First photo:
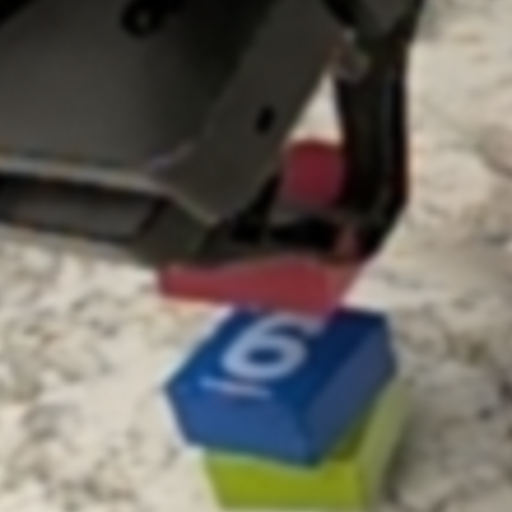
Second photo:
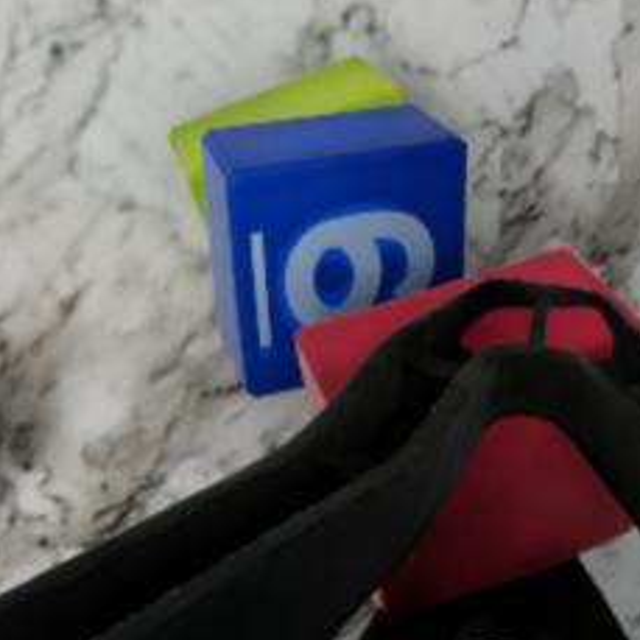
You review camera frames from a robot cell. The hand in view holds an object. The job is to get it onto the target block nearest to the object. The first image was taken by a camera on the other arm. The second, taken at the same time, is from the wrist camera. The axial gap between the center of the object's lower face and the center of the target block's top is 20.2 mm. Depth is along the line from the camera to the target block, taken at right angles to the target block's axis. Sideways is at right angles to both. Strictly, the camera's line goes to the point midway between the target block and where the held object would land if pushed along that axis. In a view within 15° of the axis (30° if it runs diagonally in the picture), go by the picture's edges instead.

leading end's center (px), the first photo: (282, 255)
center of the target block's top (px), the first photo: (273, 346)
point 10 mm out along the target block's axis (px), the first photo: (261, 304)
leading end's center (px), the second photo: (447, 397)
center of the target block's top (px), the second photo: (356, 273)
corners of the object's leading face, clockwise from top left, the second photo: (290, 326), (568, 240), (568, 447), (338, 533)
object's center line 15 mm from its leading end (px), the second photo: (512, 491)
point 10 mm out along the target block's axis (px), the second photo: (389, 313)
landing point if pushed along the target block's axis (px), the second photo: (374, 308)
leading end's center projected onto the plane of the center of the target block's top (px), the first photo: (305, 343)

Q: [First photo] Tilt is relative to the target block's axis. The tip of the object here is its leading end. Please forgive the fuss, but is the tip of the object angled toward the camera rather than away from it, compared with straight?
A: No

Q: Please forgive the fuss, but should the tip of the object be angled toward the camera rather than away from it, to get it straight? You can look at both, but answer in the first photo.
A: Yes

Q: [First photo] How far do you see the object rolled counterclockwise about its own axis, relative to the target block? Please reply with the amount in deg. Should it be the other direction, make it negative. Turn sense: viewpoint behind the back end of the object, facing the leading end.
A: 7

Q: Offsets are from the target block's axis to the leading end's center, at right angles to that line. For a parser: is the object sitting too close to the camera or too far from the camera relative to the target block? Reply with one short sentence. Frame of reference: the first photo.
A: It is too close to the camera.

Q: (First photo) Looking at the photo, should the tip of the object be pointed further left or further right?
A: It should be pointed further right.

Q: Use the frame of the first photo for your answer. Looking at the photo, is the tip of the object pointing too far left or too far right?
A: It's pointing too far left.

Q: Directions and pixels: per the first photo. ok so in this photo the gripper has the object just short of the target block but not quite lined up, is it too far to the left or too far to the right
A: too far to the right

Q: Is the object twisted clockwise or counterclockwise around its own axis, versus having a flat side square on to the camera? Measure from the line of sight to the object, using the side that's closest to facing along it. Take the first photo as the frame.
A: clockwise
